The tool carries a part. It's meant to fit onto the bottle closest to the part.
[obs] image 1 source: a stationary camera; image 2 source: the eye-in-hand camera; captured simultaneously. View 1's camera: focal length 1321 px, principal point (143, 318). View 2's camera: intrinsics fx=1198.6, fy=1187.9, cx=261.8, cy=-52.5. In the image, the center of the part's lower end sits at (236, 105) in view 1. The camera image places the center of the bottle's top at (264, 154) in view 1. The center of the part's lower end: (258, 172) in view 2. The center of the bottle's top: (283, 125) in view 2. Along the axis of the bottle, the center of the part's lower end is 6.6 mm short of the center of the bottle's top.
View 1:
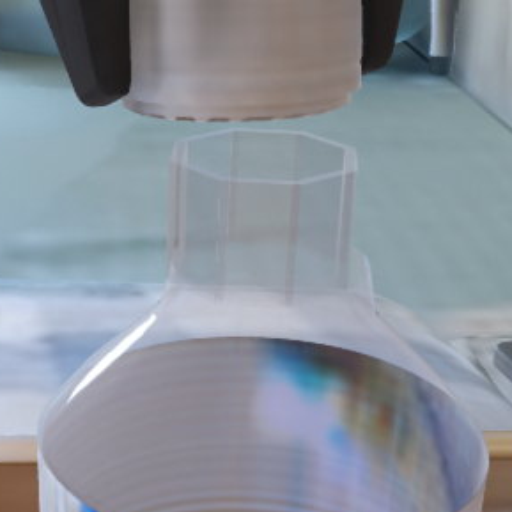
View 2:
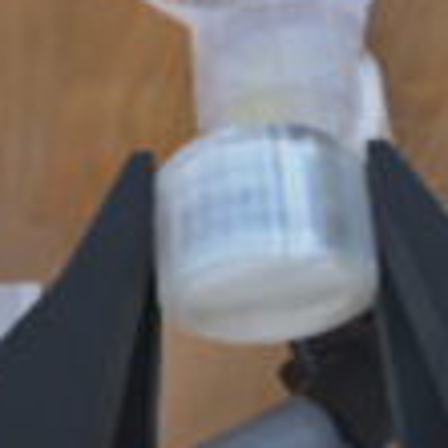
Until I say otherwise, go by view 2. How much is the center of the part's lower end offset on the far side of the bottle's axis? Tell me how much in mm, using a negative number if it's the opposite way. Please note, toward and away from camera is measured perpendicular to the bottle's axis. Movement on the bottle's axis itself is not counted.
+1
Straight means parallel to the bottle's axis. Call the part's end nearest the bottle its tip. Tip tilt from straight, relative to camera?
7° away from the camera.
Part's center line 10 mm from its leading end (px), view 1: (235, 19)
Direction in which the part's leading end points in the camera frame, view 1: [0.03, 0.95, 0.30]
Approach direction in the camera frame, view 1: [-0.02, 0.91, 0.41]
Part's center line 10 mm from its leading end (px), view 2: (264, 237)
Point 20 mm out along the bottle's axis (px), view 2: (299, 260)
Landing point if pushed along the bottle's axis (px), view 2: (253, 129)
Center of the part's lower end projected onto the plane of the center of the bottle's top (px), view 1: (233, 158)
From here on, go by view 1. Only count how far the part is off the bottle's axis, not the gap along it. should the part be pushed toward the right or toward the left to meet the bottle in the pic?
toward the right
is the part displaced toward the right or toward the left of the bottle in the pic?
toward the left
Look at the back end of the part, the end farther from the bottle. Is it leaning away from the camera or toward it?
Away
